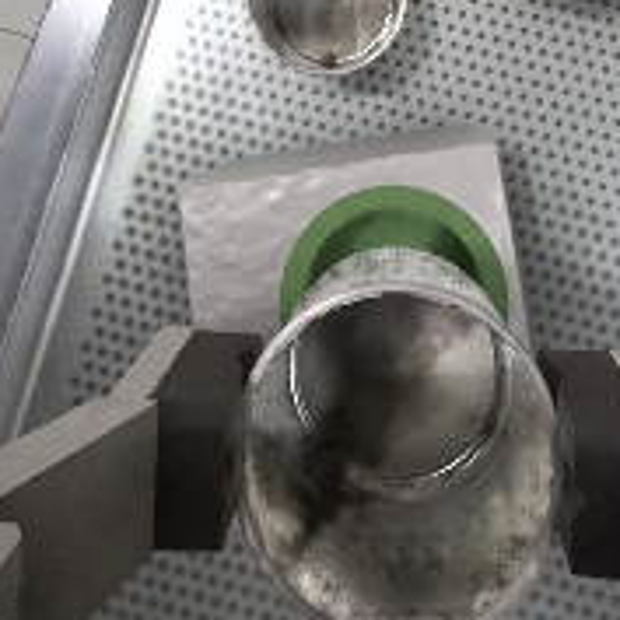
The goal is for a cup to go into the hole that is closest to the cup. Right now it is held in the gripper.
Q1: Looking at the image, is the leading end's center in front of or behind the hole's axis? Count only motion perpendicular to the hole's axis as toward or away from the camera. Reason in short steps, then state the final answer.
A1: Leading end at [395, 363], hole at [393, 302]
Gap along the axis ≈ 28.7 mm
Pushed straight in, it lands at [392, 291]
Its miss has a component of 11.1 px toward the viewer
Scale that way ≈ 4.63 px/mm
Offset = 11.1 / 4.63 = 2.4 mm
Answer: in front
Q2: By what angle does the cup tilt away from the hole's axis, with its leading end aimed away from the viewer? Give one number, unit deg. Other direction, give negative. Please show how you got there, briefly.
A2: If it were straight, the cup would be seen about 28° from end-on
It's seen about 26° from end-on
Its tail end leans 28 - 26 = 2° toward the viewer, so its leading end points away from the viewer
Answer: +2
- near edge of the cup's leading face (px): [389, 244]
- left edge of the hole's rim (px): [302, 307]
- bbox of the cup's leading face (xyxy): [283, 245, 508, 487]
